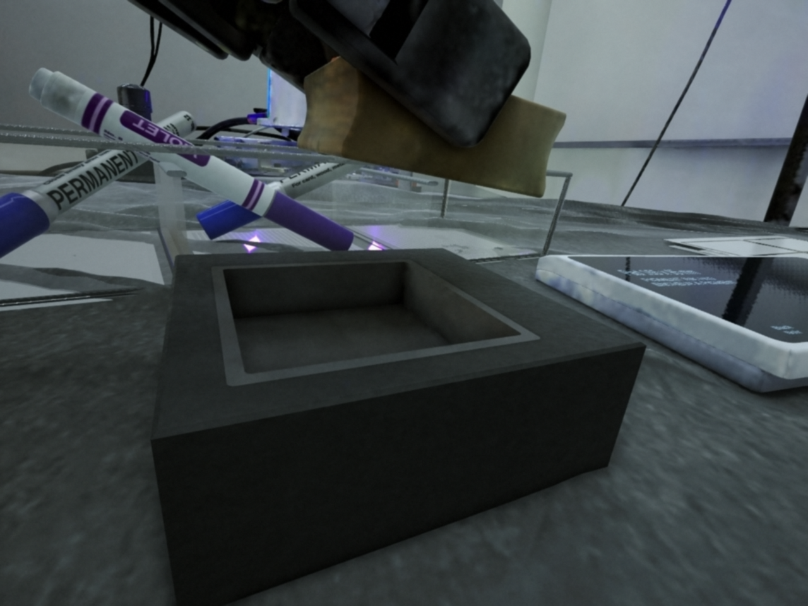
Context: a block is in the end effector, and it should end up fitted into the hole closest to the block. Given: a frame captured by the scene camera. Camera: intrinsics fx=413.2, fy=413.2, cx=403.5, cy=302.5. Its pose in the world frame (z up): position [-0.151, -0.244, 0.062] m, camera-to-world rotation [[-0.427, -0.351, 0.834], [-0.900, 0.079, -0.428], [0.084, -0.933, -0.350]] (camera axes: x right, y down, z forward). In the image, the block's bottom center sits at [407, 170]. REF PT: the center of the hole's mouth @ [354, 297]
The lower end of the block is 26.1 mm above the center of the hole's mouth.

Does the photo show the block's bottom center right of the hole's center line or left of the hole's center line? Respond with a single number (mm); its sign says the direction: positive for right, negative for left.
10.4
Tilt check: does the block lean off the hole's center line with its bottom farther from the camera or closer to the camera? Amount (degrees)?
Closer, 2 degrees
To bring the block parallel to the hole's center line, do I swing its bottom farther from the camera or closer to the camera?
Farther
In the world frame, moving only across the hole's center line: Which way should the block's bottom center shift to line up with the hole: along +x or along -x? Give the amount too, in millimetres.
-x, 19.3 mm
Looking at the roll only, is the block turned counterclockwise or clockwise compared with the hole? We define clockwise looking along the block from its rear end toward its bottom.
Clockwise
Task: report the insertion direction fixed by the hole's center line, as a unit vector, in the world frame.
[0.00, 0.00, -1.00]
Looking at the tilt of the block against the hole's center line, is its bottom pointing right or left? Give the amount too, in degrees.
Left, 6 degrees
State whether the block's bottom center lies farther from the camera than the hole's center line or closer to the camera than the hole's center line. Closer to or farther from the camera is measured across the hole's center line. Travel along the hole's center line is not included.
Farther
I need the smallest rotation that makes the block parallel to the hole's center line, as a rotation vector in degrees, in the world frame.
[-7, 0, 0]
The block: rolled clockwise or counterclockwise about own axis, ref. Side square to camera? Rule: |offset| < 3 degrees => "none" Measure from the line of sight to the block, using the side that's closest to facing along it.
Counterclockwise
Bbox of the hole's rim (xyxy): [222, 261, 523, 374]
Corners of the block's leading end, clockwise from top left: [296, 147], [442, 177], [544, 199], [341, 157]
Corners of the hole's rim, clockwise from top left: [222, 269], [405, 261], [523, 334], [245, 374]
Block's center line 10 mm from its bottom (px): [415, 129]
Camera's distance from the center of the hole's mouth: 9.1 cm
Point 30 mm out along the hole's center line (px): [361, 152]
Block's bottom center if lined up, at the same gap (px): [360, 173]
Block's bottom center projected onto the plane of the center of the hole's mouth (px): [399, 268]
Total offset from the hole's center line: 27.6 mm
